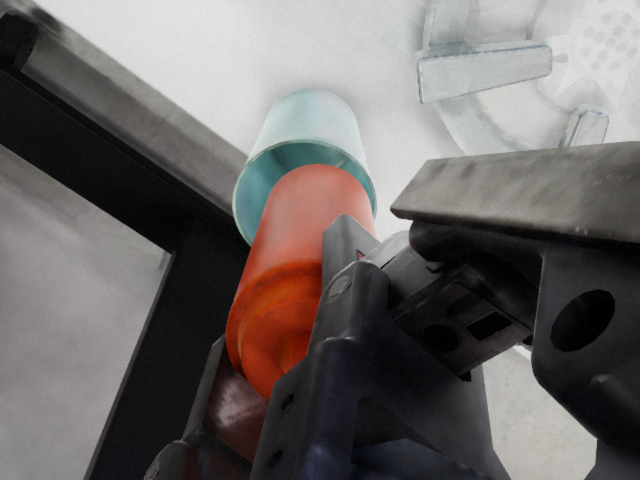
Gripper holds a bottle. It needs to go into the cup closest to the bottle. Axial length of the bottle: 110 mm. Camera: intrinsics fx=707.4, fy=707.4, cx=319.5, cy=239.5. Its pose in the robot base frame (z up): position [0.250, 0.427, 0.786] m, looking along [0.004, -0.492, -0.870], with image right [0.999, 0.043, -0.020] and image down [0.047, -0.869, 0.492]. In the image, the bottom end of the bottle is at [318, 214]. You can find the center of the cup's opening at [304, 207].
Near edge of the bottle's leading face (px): [322, 163]
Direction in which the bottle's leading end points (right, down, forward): [0.02, -0.34, 0.94]
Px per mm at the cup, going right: 3.1
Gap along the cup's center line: 4.6 mm
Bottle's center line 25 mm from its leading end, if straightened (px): [316, 254]
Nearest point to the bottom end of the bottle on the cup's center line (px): [303, 214]
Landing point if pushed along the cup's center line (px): [318, 208]
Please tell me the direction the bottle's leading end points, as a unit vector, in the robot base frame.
[0.01, -0.16, -0.99]
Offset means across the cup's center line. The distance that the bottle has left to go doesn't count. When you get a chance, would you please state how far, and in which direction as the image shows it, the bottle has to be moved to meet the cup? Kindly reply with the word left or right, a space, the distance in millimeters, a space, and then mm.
left 4.6 mm
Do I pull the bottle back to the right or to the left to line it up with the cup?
left
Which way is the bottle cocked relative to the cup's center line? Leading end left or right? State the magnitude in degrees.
1° right
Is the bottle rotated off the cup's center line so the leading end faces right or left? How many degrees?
1° right
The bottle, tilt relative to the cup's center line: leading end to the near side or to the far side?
Far side
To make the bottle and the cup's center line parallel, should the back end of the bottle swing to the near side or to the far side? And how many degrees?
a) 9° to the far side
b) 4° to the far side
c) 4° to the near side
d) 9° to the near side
a
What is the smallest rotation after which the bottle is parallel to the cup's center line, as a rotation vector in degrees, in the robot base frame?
[9, 0, 0]
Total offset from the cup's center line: 4.6 mm
